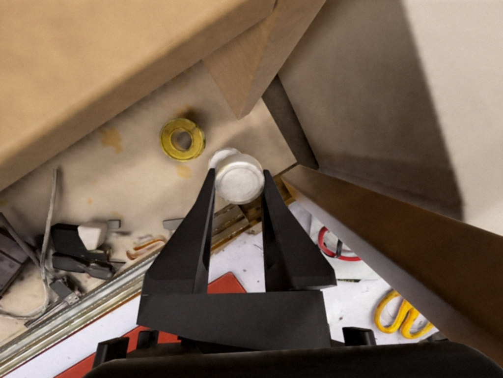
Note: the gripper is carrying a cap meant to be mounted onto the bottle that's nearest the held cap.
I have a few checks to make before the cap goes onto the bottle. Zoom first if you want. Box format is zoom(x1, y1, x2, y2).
zoom(190, 130, 290, 230)
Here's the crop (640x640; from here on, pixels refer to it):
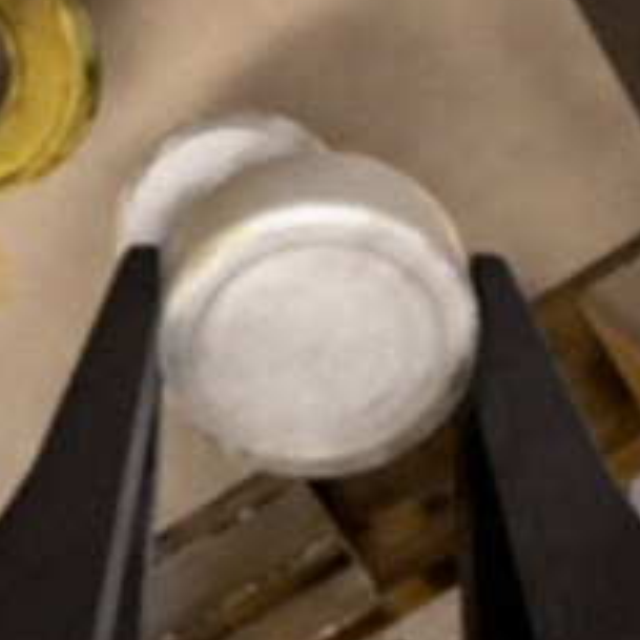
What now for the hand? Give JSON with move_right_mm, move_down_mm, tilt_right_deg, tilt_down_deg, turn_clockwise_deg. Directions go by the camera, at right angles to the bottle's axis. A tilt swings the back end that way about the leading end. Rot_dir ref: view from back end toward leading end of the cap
{"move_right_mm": -8.2, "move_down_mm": -3.7, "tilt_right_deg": 1, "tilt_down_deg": -23, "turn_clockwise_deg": 0}
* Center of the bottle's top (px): [236, 244]
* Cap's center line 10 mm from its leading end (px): [317, 343]
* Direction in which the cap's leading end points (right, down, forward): [-0.07, -0.58, 0.81]
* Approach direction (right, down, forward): [-0.09, -0.21, 0.97]
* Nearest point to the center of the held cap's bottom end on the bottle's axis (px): [235, 254]
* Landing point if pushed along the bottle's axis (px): [312, 277]
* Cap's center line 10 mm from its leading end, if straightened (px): [318, 304]
